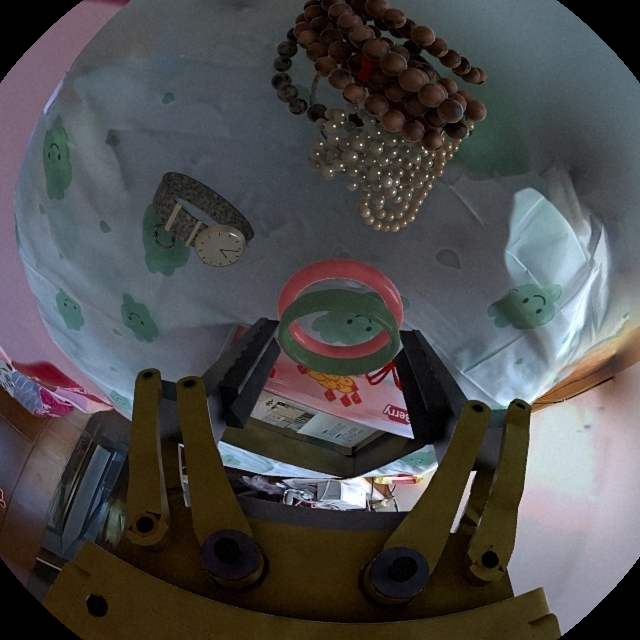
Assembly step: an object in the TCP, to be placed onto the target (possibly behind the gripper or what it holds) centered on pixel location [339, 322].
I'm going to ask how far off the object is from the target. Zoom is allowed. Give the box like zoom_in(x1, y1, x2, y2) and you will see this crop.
zoom_in(250, 160, 530, 440)
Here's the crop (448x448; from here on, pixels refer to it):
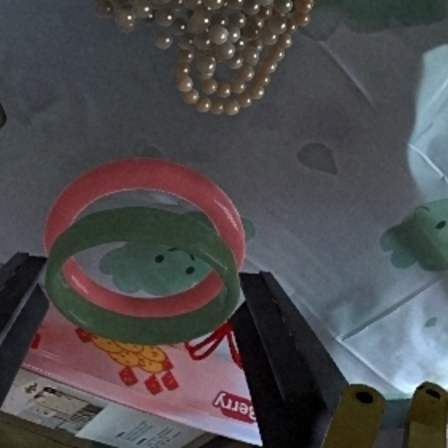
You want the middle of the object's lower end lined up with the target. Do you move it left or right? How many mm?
Left, 0.5 mm
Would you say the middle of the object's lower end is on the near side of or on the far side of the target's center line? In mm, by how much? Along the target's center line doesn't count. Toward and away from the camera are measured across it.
Near side, 10.5 mm
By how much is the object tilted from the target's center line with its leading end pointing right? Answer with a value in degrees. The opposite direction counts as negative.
1
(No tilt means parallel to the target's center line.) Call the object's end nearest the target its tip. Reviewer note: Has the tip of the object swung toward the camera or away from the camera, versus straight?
The tip has swung 10° toward the camera.
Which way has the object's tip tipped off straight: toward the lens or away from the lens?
Toward the lens, by 10°.
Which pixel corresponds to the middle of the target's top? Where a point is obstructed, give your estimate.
[142, 260]
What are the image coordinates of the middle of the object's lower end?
[143, 271]
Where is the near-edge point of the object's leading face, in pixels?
[149, 204]
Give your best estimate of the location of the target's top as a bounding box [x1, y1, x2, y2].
[45, 174, 242, 324]
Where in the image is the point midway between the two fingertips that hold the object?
[142, 282]
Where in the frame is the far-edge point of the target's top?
[136, 324]
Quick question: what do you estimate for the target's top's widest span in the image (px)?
197 px
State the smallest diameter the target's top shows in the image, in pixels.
150 px
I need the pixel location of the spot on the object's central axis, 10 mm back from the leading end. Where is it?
[140, 294]
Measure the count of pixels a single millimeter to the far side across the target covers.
1.8
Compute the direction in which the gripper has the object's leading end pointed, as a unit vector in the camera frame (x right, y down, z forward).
[0.13, -0.77, 0.63]
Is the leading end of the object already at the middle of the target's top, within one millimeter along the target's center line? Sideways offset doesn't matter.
No
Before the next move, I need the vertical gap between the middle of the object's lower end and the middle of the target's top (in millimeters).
18.4 mm
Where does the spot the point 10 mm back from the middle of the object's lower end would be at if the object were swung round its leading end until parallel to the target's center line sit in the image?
[141, 291]
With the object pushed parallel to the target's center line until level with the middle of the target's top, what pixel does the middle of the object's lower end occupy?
[146, 240]
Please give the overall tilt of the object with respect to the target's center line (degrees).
10°
